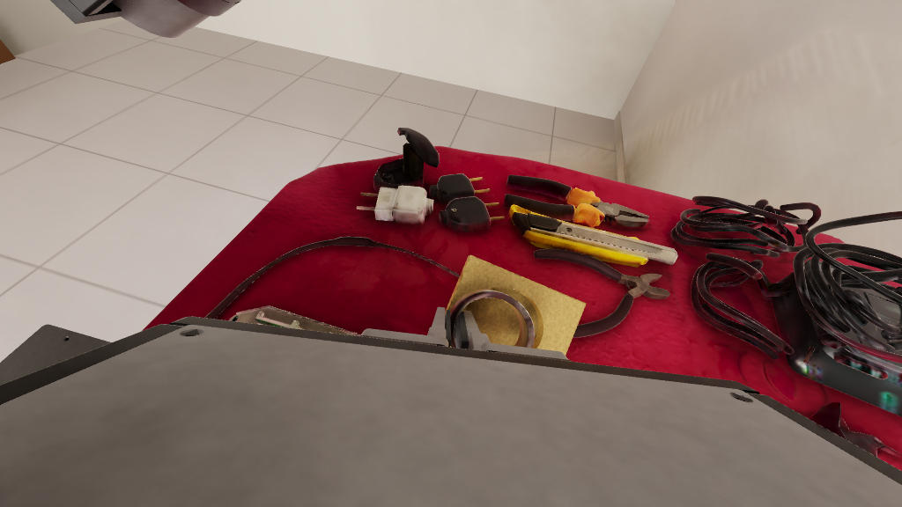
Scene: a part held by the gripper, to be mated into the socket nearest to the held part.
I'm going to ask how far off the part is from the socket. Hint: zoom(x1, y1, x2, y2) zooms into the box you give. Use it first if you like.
zoom(370, 230, 560, 420)
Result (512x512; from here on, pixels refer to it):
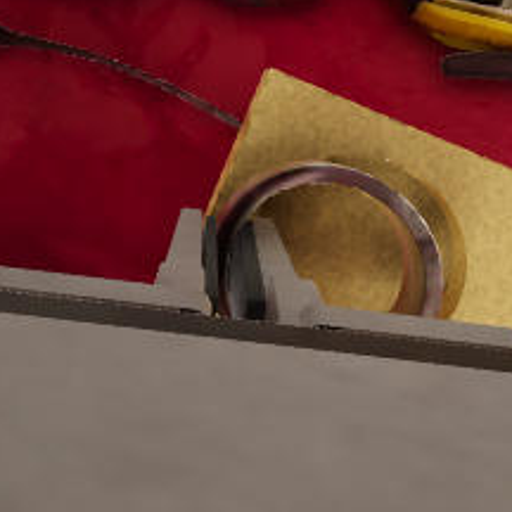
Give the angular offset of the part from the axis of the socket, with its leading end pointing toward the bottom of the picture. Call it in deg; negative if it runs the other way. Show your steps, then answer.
Leading end at (315, 261)
10 mm back along its center line: (322, 271)
If it were straight, that would be at (321, 271)
The difference has a component of 0.1 px toward the bottom of the picture
At about 5.11 px/mm, that's 0.1 / 5.11 = 0.0 mm
Its tail end leans asin(0.0 / 10) = 0° that way
Answer: 0
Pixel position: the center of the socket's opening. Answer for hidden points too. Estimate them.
(359, 257)
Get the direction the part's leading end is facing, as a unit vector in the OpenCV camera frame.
[-0.03, 0.03, 1.00]
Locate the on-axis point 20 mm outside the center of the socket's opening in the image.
(378, 276)
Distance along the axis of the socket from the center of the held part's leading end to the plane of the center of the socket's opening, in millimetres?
Can't tell exactly when looking along the axis: probably 0 to 19 mm. A look from the side would settle it.
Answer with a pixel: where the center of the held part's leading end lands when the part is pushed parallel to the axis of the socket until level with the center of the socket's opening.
(313, 259)
